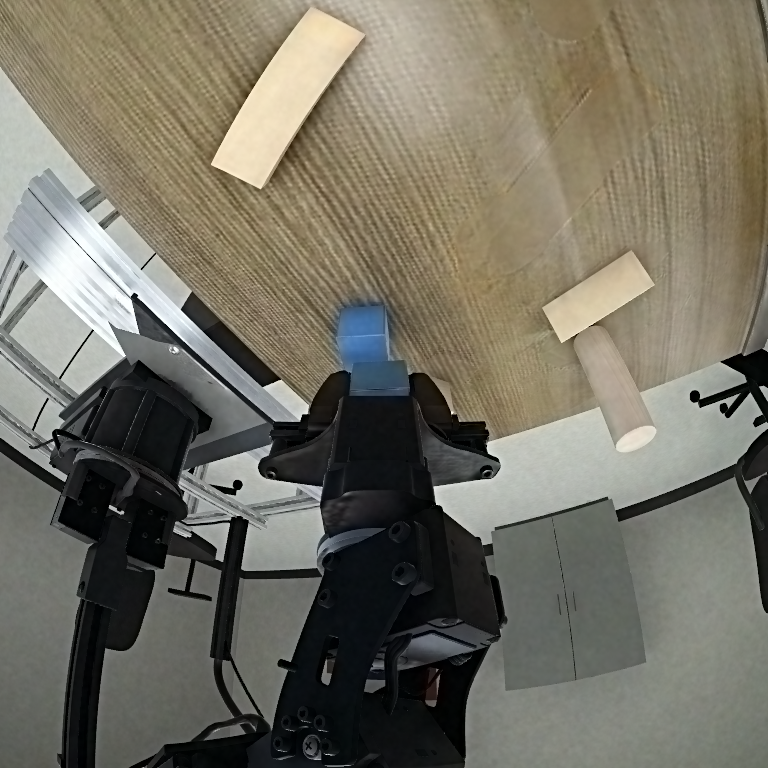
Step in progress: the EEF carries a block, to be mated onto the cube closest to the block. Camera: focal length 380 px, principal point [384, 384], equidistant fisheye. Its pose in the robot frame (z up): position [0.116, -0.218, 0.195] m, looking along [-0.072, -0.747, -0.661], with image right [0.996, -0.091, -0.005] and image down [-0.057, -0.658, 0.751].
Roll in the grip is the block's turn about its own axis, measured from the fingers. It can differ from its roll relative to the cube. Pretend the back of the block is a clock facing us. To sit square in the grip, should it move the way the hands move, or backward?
It should move the way the hands move, 2.6°.
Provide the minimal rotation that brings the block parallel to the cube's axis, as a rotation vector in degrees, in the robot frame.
[18, -2, 0]
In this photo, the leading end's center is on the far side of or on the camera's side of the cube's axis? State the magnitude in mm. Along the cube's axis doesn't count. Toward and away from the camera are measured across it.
0 mm
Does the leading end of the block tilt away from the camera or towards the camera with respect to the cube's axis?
away
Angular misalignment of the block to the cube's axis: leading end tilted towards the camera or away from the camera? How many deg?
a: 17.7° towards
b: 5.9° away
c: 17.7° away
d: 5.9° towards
c
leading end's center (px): [380, 383]
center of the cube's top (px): [363, 354]
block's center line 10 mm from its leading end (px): [380, 392]
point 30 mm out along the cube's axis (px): [361, 392]
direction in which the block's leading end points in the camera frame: [-0.01, -0.51, 0.86]
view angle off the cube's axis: 44.3°
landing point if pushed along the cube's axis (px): [380, 355]
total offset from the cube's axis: 11 mm
